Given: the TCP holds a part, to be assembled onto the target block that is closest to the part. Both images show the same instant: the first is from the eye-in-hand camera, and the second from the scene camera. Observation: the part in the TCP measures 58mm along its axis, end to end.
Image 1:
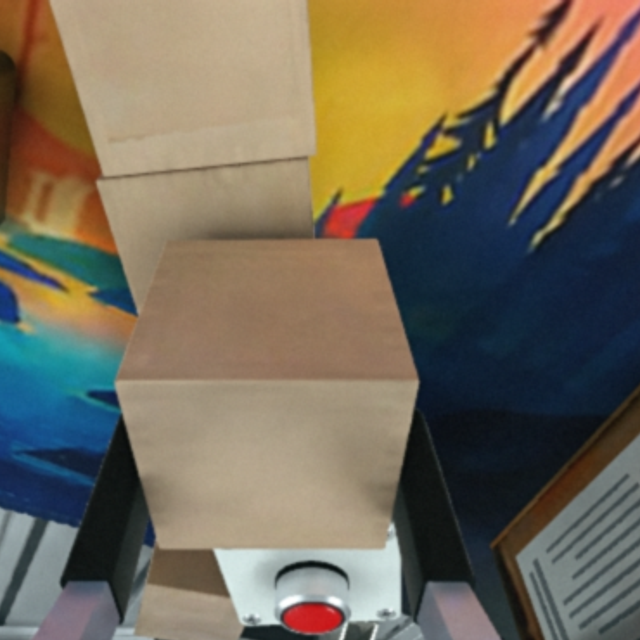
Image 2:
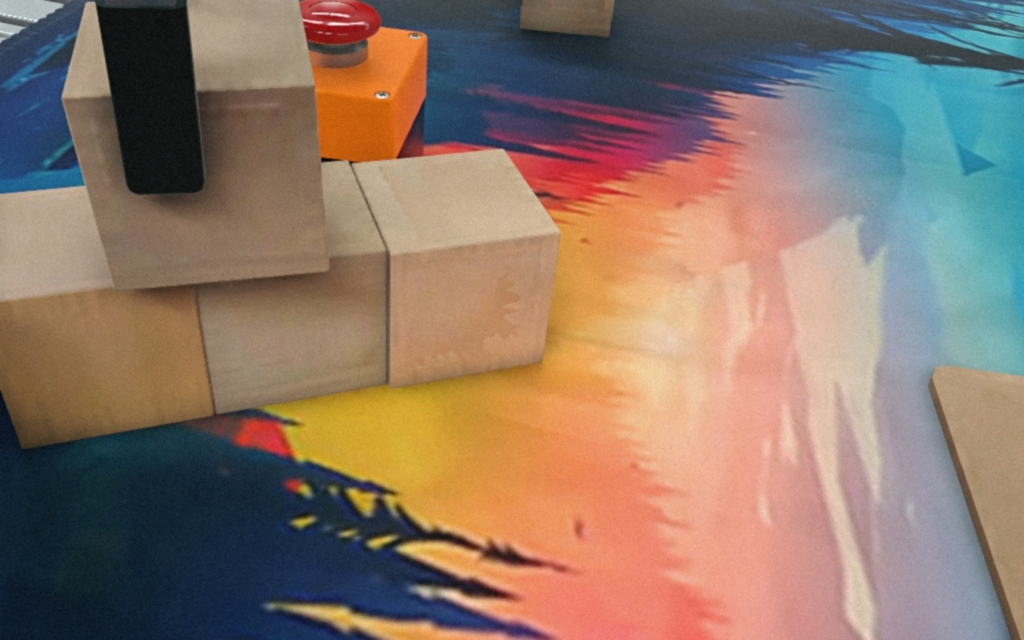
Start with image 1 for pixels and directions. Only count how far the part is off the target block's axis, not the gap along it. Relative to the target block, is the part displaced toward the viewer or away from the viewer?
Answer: Away from the viewer

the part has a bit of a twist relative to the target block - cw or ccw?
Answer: cw

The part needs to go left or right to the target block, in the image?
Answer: Left
